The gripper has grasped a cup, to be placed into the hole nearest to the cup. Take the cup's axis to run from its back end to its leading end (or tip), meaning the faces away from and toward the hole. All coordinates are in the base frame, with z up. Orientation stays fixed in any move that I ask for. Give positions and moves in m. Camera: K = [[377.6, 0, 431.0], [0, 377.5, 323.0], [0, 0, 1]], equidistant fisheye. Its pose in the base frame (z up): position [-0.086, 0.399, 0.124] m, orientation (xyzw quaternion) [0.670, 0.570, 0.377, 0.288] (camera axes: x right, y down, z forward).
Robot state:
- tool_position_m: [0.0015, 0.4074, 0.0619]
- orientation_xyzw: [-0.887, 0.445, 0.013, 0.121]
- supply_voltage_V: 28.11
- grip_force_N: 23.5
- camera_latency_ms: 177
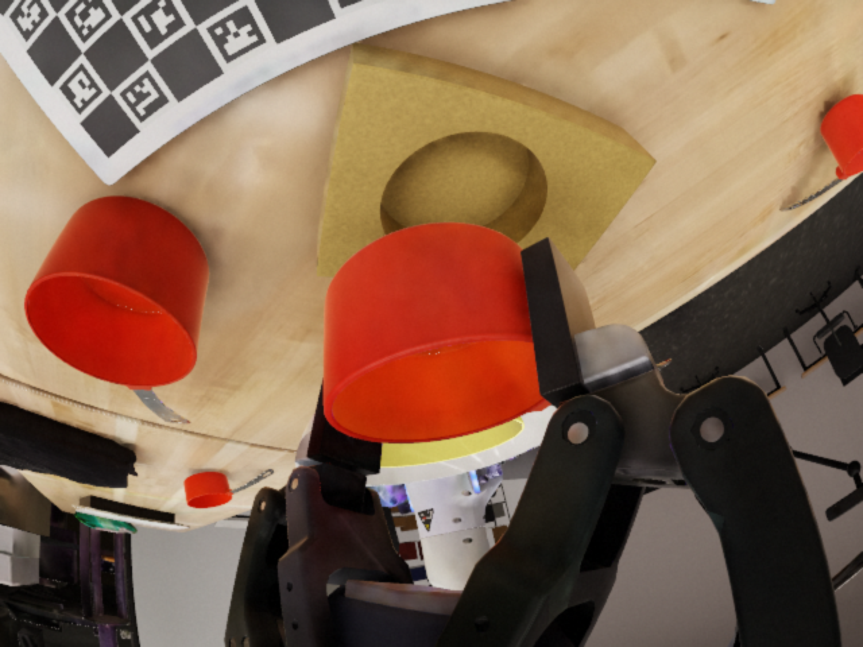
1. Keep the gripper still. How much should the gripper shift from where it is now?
[0.0000, 0.0000, 0.0000]
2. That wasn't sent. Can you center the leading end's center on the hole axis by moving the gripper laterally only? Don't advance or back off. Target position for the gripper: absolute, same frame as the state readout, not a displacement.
[0.0027, 0.4279, 0.0619]
